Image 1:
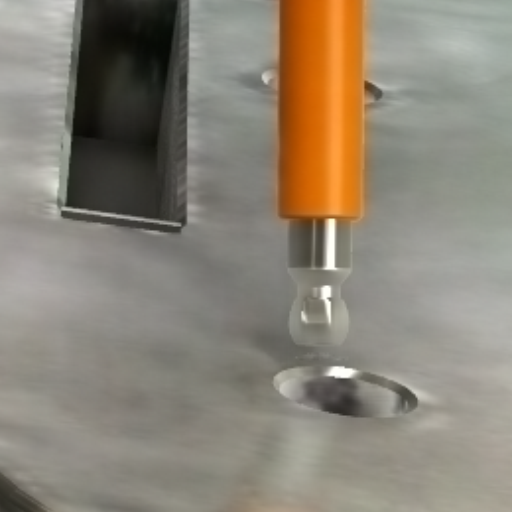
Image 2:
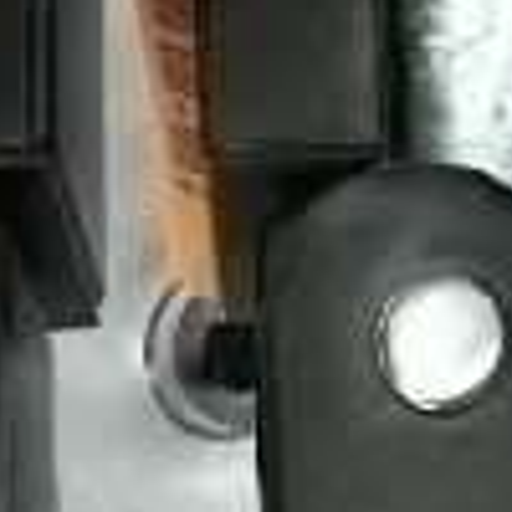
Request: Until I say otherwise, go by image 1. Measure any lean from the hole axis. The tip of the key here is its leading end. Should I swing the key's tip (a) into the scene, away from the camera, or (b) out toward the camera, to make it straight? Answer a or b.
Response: a

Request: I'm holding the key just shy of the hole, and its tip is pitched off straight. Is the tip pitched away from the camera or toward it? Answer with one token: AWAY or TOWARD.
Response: TOWARD

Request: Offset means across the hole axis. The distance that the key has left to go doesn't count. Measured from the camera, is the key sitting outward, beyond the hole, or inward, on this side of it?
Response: Outward

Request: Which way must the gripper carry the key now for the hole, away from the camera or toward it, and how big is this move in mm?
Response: Toward the camera, 3.1 mm.

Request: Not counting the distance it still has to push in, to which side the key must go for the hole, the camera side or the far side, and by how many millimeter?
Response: To the camera side, 3.1 mm.

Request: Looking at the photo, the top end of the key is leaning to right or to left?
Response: left

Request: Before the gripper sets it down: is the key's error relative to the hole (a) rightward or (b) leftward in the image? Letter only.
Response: b

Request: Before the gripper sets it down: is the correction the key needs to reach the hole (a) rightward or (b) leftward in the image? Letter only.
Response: a
